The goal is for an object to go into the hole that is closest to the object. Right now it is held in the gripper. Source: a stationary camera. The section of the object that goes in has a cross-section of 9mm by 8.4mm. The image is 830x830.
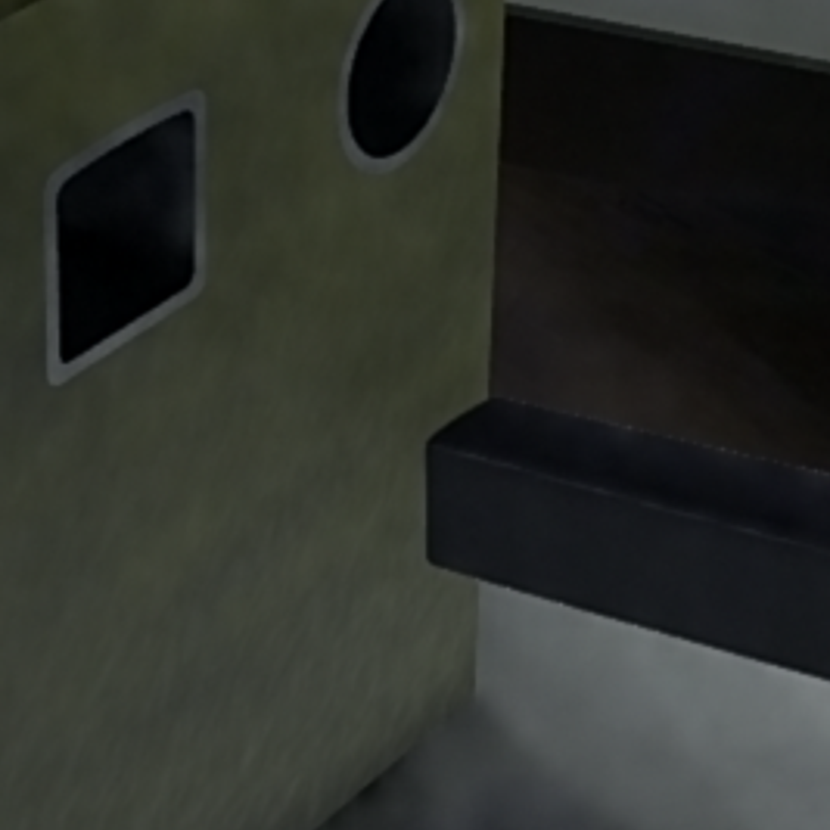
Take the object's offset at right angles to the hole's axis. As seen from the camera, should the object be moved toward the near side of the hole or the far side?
near
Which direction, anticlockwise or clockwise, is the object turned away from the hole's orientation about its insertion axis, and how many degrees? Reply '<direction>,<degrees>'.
clockwise,7
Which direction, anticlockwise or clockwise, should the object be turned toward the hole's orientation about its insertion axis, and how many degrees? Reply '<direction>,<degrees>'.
anticlockwise,7
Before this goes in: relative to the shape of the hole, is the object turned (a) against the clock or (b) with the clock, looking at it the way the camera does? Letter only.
b
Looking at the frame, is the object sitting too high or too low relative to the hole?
Too low
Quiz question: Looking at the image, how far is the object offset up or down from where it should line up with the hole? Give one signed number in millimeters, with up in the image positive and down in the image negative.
-6.5 mm
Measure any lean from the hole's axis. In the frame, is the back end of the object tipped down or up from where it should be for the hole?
up
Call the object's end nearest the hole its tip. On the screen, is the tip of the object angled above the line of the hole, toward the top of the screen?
No
